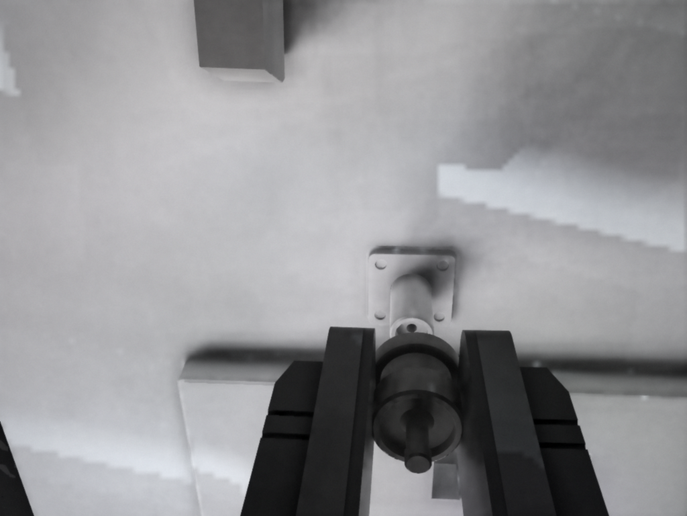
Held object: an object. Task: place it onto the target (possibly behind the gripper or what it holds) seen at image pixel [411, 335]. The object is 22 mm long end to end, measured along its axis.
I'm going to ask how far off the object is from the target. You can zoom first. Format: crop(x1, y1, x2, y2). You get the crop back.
crop(260, 196, 580, 516)
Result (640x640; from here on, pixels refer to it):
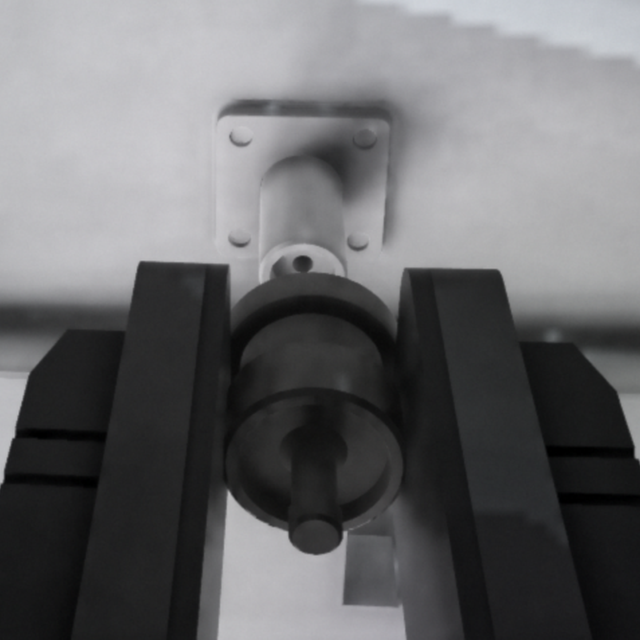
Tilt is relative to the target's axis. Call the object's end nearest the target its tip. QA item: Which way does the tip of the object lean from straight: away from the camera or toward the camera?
The tip leans 4° away from the camera.
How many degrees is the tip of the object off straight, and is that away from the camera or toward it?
4°, away from the camera
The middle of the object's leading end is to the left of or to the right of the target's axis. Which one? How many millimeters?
0 mm
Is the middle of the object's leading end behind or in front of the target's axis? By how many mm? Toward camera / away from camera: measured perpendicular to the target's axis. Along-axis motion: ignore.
in front, 4 mm
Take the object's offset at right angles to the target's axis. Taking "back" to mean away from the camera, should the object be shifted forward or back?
back
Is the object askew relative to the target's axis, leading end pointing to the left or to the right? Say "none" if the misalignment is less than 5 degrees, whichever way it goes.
none
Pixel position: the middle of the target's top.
[302, 277]
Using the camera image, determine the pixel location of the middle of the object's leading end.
[310, 345]
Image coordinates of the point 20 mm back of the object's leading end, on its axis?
[315, 515]
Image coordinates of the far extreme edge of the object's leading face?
[312, 417]
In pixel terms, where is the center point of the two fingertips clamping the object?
[314, 422]
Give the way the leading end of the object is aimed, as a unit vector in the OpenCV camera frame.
[0.08, -0.44, 0.89]
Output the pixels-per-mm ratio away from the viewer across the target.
8.7
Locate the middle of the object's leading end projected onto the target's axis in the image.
[305, 385]
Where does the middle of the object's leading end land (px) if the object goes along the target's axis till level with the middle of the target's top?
[307, 240]
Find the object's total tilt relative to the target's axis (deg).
4 degrees
